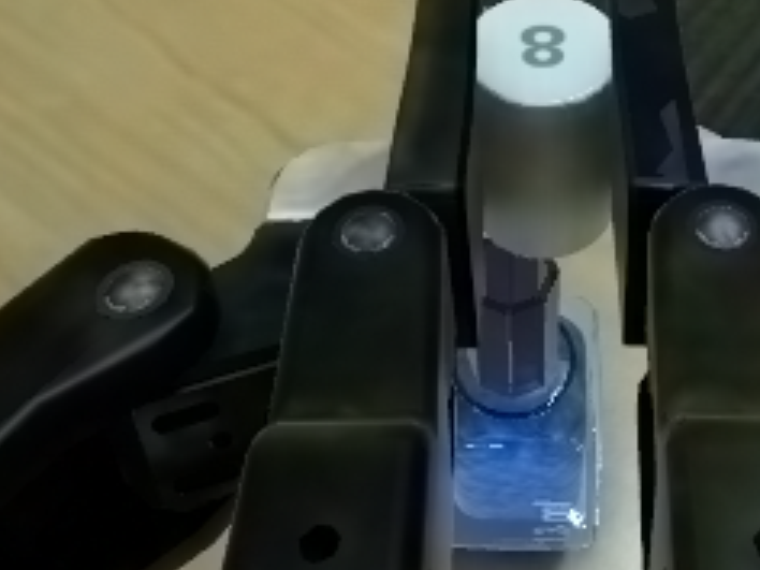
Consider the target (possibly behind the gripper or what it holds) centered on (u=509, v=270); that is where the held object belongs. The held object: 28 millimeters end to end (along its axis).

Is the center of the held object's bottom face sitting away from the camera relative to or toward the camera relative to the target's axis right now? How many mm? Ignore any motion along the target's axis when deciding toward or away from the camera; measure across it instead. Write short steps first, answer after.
Bottom at (544, 198), target at (509, 270)
Gap along the axis ≈ 20.1 mm
Pushed straight on, it lands at (544, 285)
Its miss has a component of 15.7 px toward the camera
Scale that way ≈ 6.45 px/mm
Offset = 15.7 / 6.45 = 2.4 mm
Answer: toward, 2.4 mm
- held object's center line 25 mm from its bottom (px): (543, 61)
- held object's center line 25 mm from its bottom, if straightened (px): (543, 63)
